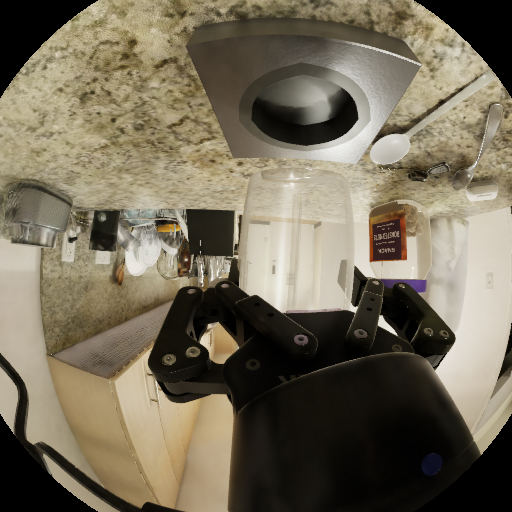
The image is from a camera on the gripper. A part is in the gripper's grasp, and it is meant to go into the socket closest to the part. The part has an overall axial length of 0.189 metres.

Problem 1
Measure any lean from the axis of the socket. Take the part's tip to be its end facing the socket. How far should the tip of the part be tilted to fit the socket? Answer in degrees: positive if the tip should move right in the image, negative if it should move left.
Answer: -1.8°
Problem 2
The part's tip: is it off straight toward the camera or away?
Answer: Toward, by 19.2°.
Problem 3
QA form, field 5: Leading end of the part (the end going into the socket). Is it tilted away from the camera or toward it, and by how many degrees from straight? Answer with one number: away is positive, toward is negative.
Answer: -19.2°
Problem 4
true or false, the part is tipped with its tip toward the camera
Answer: true
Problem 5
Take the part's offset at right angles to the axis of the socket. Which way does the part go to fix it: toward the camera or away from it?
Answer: Toward the camera, 12.5 mm.
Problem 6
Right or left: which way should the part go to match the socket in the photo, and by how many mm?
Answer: Right, 6.6 mm
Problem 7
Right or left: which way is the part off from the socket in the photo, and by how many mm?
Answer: Left, 6.6 mm
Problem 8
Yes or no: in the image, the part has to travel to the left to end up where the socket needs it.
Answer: No
